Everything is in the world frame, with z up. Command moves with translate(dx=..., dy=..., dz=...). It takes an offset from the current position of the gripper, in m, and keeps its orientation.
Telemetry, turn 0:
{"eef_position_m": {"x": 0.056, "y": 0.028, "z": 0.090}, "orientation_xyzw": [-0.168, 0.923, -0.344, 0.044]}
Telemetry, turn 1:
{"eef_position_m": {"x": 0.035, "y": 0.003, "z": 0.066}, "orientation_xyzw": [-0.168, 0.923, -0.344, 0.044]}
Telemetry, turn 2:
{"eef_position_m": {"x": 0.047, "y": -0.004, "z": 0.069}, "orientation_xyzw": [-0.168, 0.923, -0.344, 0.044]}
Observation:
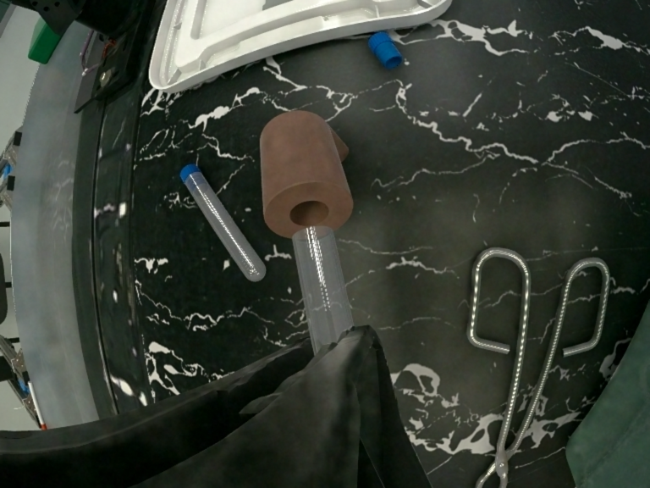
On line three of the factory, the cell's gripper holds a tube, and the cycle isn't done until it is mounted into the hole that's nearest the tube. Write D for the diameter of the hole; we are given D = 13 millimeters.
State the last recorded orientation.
[-0.168, 0.923, -0.344, 0.044]
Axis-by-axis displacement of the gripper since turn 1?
{"x": 0.012, "y": -0.007, "z": 0.003}
